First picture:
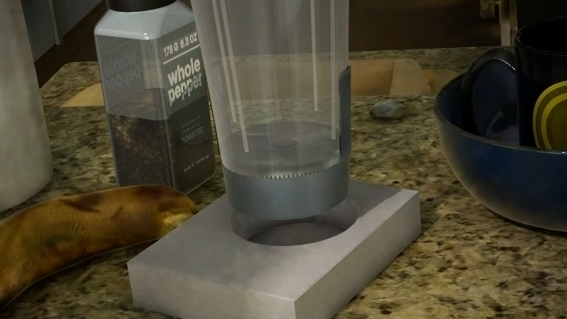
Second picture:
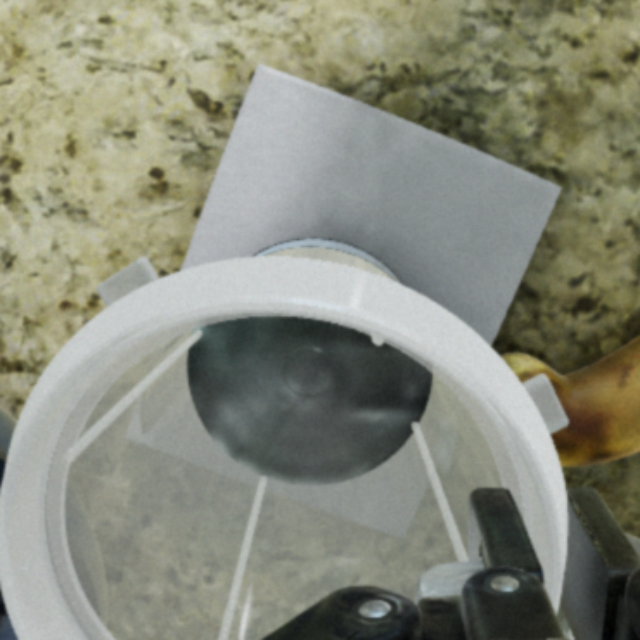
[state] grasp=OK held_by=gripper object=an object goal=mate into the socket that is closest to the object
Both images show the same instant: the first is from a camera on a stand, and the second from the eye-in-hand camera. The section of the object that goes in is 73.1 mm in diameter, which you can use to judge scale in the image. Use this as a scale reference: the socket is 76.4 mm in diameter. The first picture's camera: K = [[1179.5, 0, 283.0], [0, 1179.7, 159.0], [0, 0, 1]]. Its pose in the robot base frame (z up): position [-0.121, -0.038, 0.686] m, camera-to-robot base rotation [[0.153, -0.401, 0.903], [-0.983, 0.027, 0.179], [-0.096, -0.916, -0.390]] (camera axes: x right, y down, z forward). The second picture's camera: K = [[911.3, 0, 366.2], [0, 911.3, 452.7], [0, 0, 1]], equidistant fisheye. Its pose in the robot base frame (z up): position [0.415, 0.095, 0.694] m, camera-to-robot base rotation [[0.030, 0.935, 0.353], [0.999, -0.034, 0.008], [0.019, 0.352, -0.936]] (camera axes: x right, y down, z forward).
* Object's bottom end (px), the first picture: (289, 194)
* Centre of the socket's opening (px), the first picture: (294, 215)
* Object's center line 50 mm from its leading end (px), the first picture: (281, 113)
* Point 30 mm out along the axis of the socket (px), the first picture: (289, 168)
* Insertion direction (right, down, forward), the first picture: [0.10, 0.92, 0.39]
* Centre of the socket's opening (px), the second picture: (313, 346)
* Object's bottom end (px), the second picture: (313, 344)
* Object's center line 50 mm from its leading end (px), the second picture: (306, 390)
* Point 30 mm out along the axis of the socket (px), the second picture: (309, 369)
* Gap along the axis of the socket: 15.8 mm
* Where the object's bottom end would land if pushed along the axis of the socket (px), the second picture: (315, 333)
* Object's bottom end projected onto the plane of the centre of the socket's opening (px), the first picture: (291, 219)
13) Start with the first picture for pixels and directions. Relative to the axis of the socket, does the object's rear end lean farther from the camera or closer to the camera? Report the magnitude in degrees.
Farther, 1°
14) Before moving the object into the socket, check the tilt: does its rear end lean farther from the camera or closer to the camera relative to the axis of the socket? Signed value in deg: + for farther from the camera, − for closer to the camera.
1
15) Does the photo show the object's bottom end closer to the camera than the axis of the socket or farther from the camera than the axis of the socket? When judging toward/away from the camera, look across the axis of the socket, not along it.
Closer
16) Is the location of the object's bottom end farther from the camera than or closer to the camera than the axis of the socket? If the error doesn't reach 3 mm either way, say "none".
Closer
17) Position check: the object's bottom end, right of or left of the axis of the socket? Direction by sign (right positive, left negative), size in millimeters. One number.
-1.8
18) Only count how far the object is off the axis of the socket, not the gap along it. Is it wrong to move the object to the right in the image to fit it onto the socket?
No
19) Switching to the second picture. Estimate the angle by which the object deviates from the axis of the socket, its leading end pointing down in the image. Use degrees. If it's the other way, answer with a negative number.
-1
